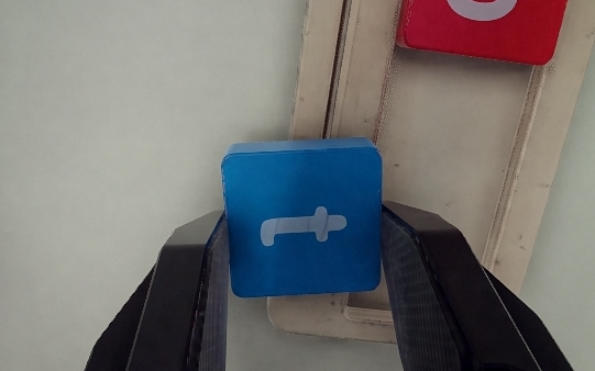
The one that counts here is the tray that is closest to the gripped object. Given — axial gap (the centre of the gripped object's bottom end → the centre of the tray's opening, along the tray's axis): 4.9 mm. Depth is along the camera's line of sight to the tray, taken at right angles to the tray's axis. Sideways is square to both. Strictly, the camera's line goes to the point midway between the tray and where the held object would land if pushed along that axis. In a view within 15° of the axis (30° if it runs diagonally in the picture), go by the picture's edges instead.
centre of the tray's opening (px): (438, 198)
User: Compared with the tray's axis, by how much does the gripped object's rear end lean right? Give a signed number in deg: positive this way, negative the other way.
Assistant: 0
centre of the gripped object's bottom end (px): (302, 209)
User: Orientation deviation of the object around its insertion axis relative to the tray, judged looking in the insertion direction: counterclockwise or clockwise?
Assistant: counterclockwise
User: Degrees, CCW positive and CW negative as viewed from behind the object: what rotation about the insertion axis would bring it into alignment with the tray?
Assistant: -10°
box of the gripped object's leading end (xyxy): [224, 136, 374, 278]
